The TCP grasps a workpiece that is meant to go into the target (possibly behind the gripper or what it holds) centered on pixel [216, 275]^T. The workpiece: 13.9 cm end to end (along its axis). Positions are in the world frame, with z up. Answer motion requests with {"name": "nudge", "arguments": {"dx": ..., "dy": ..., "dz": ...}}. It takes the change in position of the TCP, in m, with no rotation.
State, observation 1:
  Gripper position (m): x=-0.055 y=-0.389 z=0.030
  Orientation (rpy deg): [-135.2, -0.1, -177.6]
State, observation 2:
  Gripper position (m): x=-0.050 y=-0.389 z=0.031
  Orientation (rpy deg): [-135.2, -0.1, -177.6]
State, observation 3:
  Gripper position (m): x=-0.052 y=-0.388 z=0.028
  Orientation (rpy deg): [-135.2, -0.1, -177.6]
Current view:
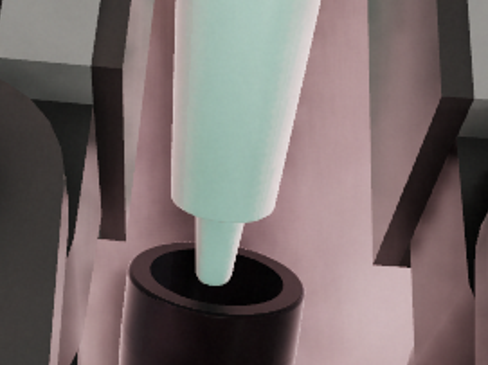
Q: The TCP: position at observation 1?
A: x=-0.055 y=-0.389 z=0.030
